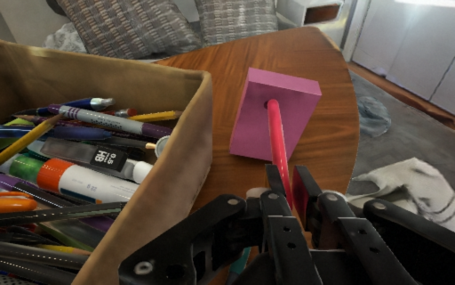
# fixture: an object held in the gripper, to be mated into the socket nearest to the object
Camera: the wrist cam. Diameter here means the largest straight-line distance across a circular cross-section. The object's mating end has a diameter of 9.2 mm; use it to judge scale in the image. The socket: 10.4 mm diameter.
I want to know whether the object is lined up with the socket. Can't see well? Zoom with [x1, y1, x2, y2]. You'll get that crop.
[230, 80, 330, 180]
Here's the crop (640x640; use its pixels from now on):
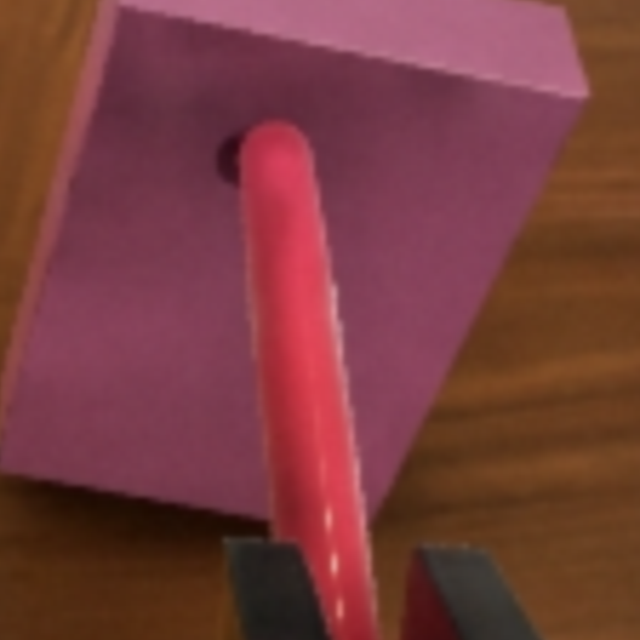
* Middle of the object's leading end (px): [273, 141]
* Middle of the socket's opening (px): [254, 159]
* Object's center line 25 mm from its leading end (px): [289, 277]
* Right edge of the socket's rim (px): [293, 156]
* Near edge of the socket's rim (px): [251, 127]
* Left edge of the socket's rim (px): [215, 163]
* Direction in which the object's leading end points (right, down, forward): [0.04, -0.73, 0.68]
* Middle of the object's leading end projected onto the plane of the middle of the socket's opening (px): [270, 98]
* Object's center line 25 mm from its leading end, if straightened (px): [282, 267]
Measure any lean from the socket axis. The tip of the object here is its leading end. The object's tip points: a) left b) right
a
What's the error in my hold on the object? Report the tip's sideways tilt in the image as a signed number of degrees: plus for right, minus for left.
-2°
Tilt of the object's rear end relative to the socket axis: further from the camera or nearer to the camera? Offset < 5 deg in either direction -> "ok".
ok
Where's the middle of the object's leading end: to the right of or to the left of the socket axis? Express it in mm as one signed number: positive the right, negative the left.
2.6
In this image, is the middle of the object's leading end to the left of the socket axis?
No
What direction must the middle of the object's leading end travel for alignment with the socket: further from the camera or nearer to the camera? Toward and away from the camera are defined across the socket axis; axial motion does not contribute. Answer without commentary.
Further
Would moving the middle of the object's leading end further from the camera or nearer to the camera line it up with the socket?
Further
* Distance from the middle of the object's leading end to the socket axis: 9.9 mm
